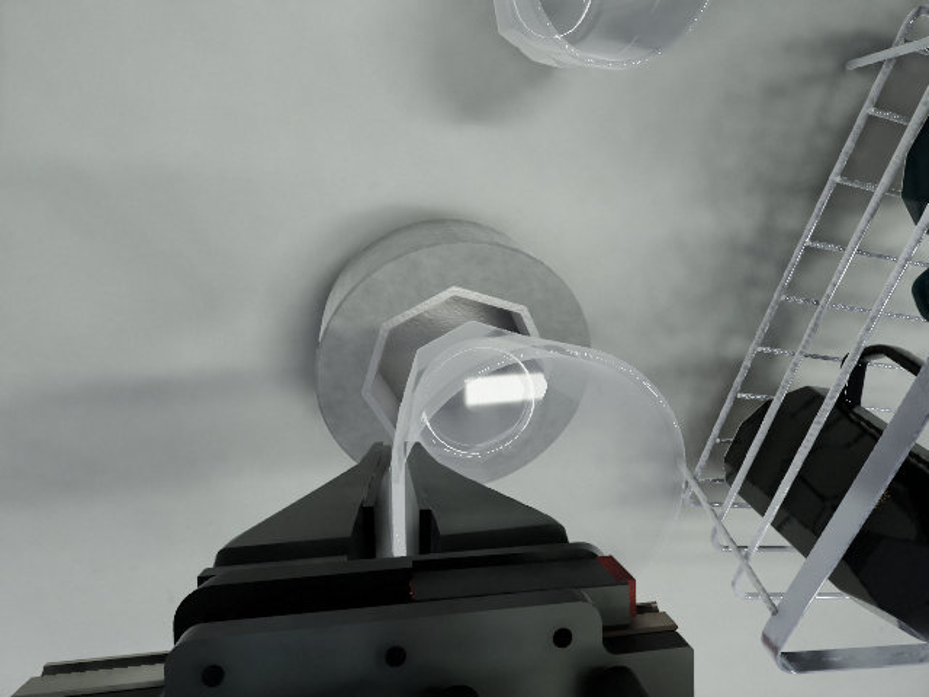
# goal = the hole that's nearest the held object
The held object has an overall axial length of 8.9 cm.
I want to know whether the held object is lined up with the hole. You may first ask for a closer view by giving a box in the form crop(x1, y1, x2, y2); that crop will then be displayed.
crop(130, 100, 660, 630)
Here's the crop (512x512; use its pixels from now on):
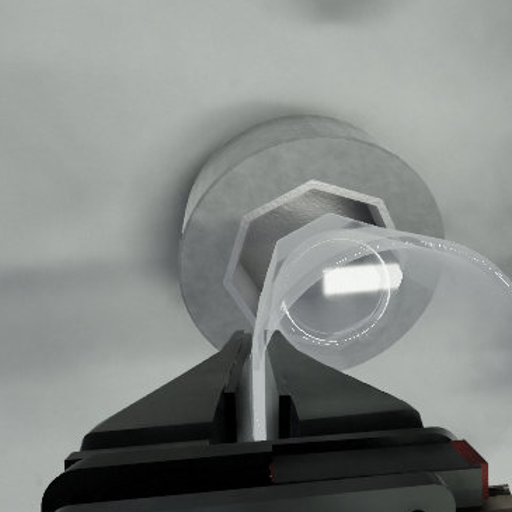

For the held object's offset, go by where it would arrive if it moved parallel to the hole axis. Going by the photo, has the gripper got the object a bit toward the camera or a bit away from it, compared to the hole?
A bit away from the camera, 7 mm.

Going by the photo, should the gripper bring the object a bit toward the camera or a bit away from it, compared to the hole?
A bit toward the camera, 7 mm.

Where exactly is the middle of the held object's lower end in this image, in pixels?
(334, 284)

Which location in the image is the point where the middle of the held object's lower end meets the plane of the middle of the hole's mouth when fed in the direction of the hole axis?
(331, 277)

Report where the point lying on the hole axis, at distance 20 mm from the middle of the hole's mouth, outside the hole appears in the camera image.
(326, 291)

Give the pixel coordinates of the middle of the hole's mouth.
(318, 269)

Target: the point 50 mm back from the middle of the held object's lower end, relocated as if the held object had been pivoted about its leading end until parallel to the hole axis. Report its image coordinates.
(363, 352)

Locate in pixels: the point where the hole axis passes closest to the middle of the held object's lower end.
(320, 276)

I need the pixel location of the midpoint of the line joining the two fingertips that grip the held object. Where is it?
(259, 380)

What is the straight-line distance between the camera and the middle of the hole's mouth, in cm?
22.4 cm

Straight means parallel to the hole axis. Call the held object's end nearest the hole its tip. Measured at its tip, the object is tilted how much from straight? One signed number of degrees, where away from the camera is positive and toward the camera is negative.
+10°

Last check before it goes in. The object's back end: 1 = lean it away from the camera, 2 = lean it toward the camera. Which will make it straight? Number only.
1

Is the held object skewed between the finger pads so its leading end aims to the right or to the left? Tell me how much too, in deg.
left, 3°

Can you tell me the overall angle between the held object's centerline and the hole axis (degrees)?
11°
